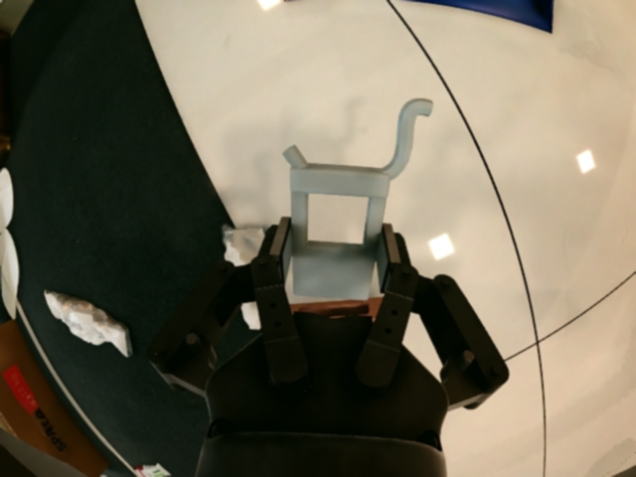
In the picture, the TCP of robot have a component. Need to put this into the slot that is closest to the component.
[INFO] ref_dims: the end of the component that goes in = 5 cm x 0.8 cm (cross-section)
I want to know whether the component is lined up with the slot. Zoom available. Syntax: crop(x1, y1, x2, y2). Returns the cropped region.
crop(170, 0, 530, 360)
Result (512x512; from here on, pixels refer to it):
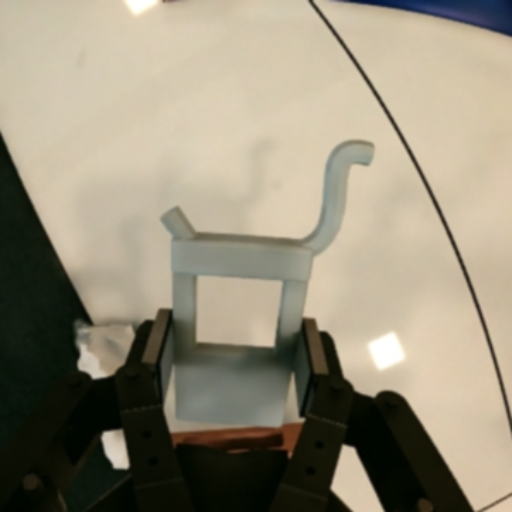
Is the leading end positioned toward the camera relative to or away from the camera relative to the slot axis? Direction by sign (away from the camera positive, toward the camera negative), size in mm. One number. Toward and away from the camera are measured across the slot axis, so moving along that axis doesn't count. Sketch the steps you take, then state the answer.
Leading end at [228, 420], slot at [231, 442]
Gap along the axis ≈ 19.0 mm
Pushed straight in, it lands at [235, 444]
Its miss has a component of 3.5 px toward the camera
Scale that way ≈ 1.5 px/mm
Offset = 3.5 / 1.5 = 2.3 mm
Answer: -2.3
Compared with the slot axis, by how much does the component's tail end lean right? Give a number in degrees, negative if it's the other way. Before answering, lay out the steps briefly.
Leading end at [228, 420]
50 mm back along its center line: [236, 331]
If it were straight, that would be at [206, 335]
The difference has a component of 30.1 px right
At about 2.52 px/mm, that's 30.1 / 2.52 = 11.9 mm
Its tail end leans asin(11.9 / 50) = 14° that way, so its leading end points left
Answer: 14
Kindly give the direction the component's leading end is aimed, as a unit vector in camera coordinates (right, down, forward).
[-0.03, 0.82, 0.57]
